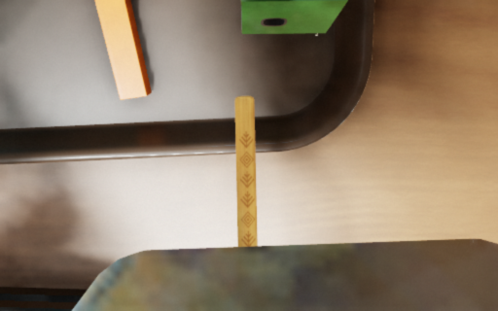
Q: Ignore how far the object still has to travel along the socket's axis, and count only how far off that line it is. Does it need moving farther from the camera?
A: Yes.

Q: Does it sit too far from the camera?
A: No.

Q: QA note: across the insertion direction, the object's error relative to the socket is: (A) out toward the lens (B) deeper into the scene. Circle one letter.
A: A

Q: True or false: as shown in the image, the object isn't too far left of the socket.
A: False
